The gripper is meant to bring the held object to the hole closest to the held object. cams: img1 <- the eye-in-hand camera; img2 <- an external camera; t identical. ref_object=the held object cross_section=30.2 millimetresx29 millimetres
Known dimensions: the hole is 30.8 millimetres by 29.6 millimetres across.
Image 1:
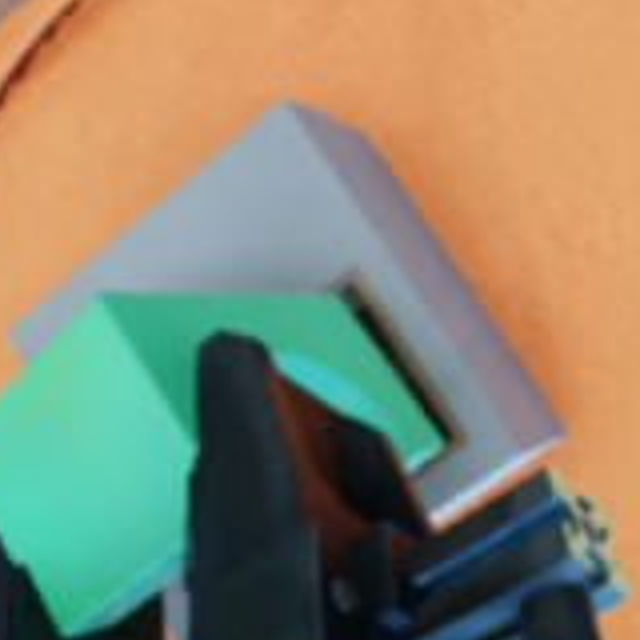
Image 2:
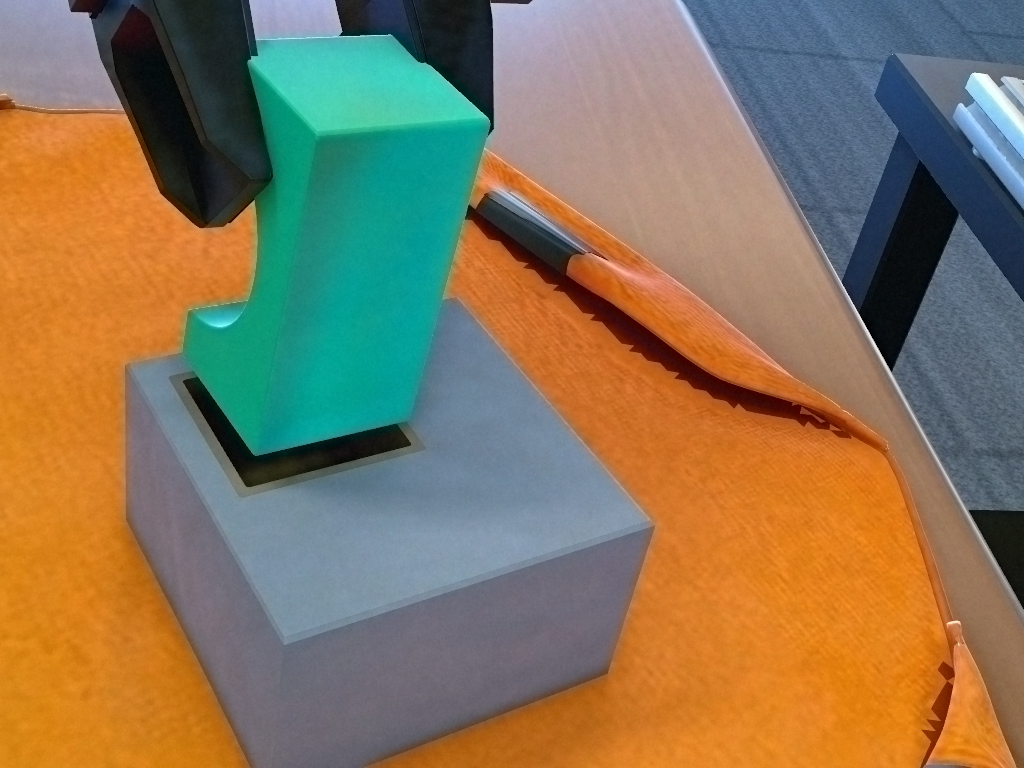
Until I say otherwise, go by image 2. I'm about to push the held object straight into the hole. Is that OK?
Not yet. Tilt the held object's tail end 5.1° to the left, pivoting on its leading end. Twist it 3.8° clockwise, as seen from its tail end. Move the held object 0.6 mm to the right and 1.9 mm nearer to the camera. Then guide it straight in.
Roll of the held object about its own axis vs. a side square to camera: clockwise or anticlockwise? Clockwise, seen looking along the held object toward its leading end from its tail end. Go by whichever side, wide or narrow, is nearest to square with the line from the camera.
Anticlockwise
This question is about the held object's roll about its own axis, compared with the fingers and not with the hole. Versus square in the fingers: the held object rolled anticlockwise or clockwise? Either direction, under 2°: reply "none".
Anticlockwise
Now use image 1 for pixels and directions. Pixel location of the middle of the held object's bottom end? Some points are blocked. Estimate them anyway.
x=322, y=426
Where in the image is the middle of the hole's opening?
x=326, y=413
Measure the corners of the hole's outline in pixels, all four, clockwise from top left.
x=209, y=388, x=352, y=280, x=454, y=438, x=299, y=541
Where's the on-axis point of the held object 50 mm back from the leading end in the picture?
x=128, y=463
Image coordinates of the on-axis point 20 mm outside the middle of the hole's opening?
x=273, y=421
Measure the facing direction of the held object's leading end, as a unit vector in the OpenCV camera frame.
[0.59, 0.09, 0.80]
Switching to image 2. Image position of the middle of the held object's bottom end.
x=295, y=388
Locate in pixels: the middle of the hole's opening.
x=296, y=412
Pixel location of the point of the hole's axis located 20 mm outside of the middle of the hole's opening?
x=305, y=321
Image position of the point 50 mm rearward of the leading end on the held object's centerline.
x=347, y=137
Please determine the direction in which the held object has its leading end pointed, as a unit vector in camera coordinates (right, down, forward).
[-0.25, 0.78, 0.58]
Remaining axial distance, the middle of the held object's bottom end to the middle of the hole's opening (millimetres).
3.9 mm
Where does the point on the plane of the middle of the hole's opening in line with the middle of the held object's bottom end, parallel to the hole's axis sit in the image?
x=293, y=405
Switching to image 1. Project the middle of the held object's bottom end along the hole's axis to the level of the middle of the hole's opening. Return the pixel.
x=331, y=424
